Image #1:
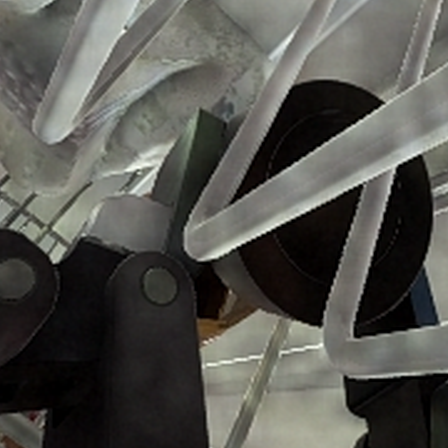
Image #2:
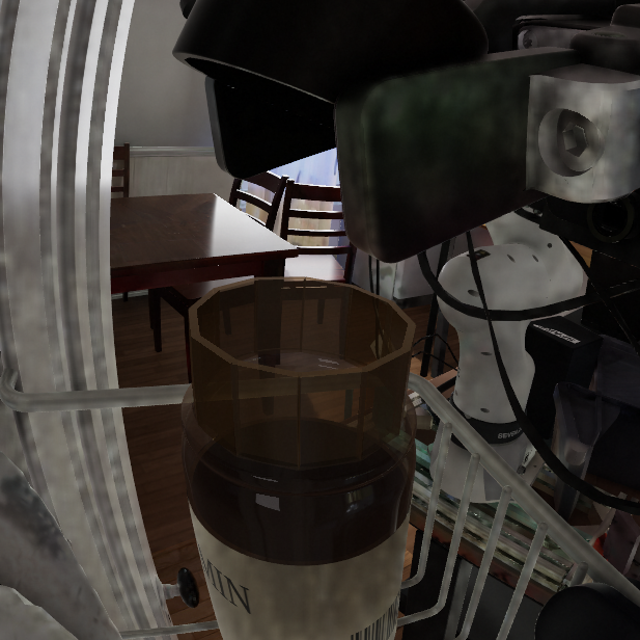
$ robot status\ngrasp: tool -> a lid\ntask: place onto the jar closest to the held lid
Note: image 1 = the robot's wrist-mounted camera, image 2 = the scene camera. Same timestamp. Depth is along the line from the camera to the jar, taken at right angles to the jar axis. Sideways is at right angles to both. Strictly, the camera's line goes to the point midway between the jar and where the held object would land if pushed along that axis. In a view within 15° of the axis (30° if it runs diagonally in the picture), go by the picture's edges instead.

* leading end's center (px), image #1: (293, 199)
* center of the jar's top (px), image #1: (213, 242)
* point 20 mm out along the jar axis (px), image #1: (251, 220)
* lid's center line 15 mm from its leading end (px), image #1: (330, 195)
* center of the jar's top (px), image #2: (302, 316)
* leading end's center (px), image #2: (305, 108)
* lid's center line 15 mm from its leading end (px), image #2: (346, 19)
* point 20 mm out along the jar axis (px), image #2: (314, 196)
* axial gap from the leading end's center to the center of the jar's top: 33.0 mm
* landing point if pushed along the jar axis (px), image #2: (283, 312)
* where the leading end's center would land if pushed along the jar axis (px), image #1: (225, 238)
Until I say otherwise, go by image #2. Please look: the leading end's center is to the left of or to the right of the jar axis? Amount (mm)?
left, 3.3 mm
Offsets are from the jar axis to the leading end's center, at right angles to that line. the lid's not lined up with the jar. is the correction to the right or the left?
to the right
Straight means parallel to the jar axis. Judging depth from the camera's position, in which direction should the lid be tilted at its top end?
Toward the camera's position
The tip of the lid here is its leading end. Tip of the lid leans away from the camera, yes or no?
No
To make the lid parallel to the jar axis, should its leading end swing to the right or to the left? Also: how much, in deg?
right, 14°
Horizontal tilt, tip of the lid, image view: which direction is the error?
Left
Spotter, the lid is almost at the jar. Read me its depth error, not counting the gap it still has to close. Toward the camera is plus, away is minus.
-1.4 mm
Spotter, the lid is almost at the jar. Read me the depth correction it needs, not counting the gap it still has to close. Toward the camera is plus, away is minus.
+1.4 mm
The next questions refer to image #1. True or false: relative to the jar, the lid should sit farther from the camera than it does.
False
